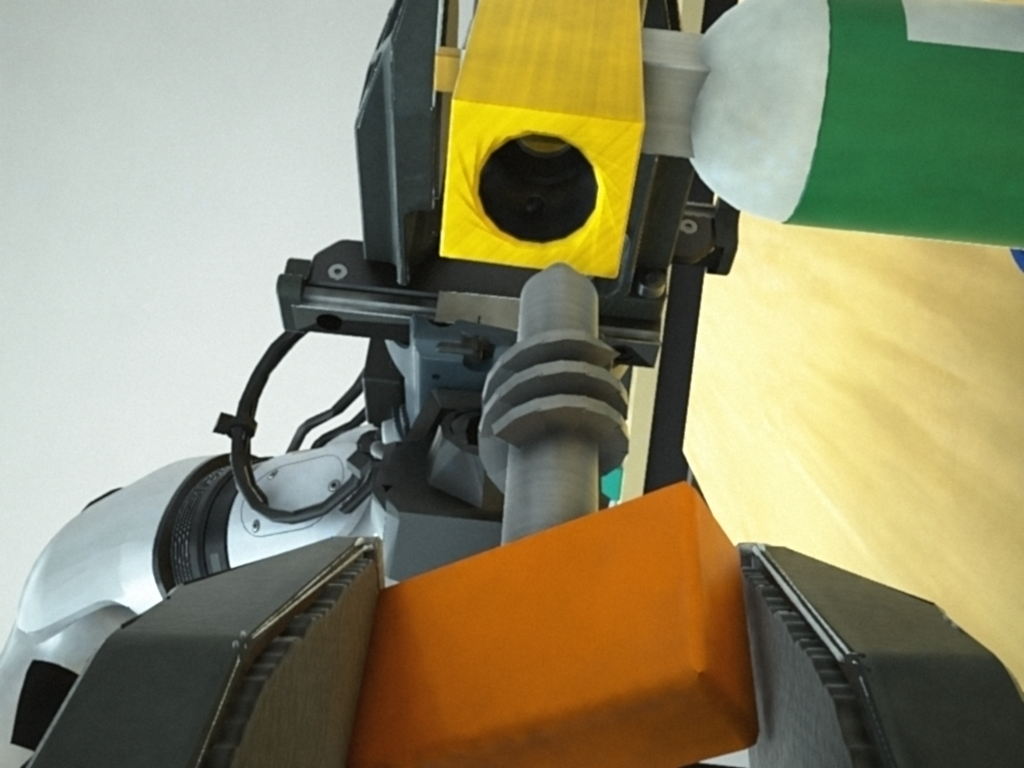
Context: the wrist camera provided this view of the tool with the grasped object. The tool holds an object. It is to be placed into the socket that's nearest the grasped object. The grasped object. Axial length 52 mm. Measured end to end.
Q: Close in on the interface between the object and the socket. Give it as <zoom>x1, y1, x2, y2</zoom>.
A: <zoom>360, 0, 890, 530</zoom>
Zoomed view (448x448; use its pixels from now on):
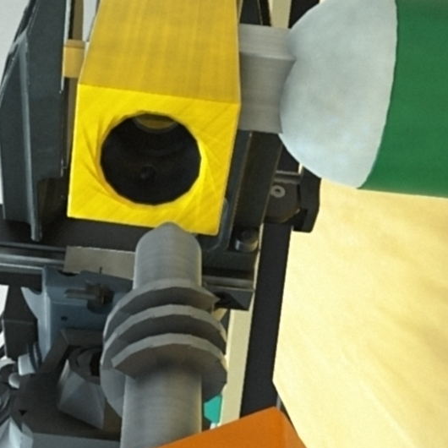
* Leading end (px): x=169, y=229
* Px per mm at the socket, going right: 7.9
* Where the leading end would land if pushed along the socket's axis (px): x=173, y=151
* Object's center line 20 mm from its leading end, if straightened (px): x=163, y=339
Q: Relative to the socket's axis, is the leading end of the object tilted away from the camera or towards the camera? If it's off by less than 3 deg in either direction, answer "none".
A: Towards
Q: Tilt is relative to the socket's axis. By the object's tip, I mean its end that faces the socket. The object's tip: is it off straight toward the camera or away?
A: Toward, by 4°.
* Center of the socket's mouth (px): x=149, y=162
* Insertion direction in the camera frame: [0.06, -0.60, 0.80]
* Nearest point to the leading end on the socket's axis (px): x=142, y=241
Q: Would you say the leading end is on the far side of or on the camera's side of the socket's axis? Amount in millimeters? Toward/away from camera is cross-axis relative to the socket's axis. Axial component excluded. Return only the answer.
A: 1.8 mm to the camera's side
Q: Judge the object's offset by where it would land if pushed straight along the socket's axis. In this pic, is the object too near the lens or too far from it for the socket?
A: Too near
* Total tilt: 4 deg
